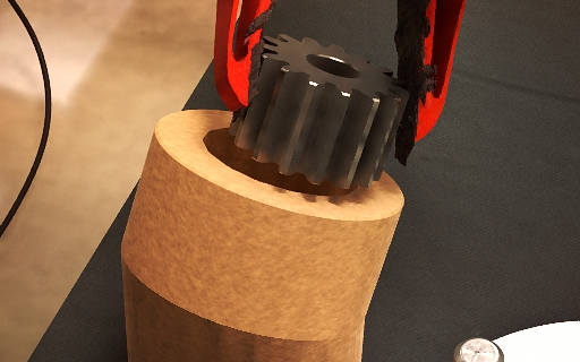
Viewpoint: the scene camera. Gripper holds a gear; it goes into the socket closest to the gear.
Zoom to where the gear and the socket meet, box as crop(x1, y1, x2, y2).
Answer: crop(150, 0, 480, 330)
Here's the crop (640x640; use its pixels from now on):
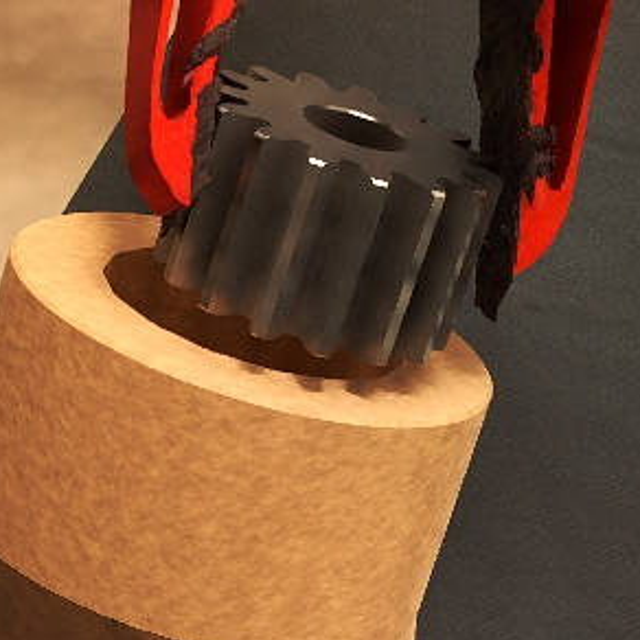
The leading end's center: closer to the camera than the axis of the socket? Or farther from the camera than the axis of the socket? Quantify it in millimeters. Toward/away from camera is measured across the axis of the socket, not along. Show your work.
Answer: Leading end at (299, 297), socket at (254, 311)
Gap along the axis ≈ 6.1 mm
Pushed straight in, it lands at (286, 337)
Its miss has a component of 15.0 px closer to the camera
Scale that way ≈ 2.25 px/mm
Offset = 15.0 / 2.25 = 6.7 mm
So: 6.7 mm closer
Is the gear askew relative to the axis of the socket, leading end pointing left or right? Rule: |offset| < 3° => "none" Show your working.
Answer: Leading end at (299, 297)
20 mm back along its center line: (344, 165)
If it were straight, that would be at (342, 164)
The difference has a component of 2.1 px right
At about 7.35 px/mm, that's 2.1 / 7.35 = 0.3 mm
Its back end leans asin(0.3 / 20) = 1° that way, so its leading end points left
So: none
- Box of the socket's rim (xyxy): [103, 248, 403, 380]
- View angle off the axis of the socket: 72°
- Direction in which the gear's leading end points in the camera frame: [-0.30, 0.89, 0.34]
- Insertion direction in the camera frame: [-0.29, 0.90, 0.32]
